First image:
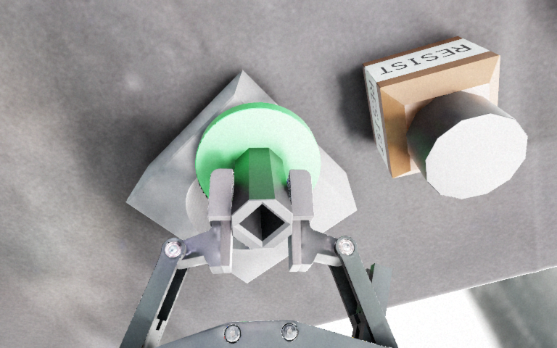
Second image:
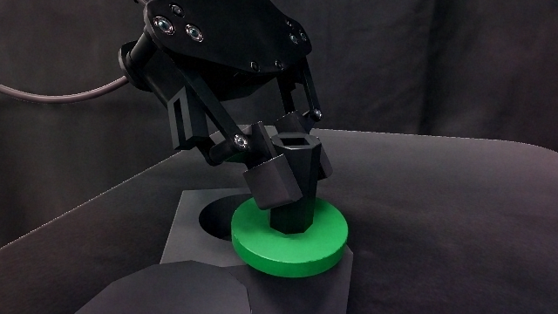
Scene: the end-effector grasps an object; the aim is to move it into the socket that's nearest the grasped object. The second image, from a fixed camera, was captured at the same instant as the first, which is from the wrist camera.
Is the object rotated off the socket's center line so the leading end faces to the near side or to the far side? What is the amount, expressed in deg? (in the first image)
4.7 deg to the far side
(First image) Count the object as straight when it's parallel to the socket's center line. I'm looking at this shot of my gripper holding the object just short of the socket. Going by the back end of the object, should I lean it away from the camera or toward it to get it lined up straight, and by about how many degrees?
Away from the camera, 4.7°
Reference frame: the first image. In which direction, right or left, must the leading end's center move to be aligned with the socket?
left
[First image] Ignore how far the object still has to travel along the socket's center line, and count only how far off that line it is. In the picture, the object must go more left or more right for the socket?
More left
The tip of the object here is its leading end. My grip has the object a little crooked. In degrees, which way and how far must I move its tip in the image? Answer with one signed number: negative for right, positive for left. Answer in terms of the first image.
-4.0°
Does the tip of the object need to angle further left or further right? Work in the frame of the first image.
Further right
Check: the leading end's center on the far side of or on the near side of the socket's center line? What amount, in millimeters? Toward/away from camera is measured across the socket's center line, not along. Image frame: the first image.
33.1 mm to the near side
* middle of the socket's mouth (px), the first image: [240, 210]
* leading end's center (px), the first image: [258, 160]
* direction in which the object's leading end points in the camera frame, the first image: [-0.08, -0.48, 0.87]
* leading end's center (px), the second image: [288, 233]
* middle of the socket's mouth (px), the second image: [249, 214]
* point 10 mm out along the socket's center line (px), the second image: [249, 198]
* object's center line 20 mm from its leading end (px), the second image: [291, 198]
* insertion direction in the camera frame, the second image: [-0.03, 0.96, 0.29]
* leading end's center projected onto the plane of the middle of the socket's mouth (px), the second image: [288, 241]
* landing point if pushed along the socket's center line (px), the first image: [259, 156]
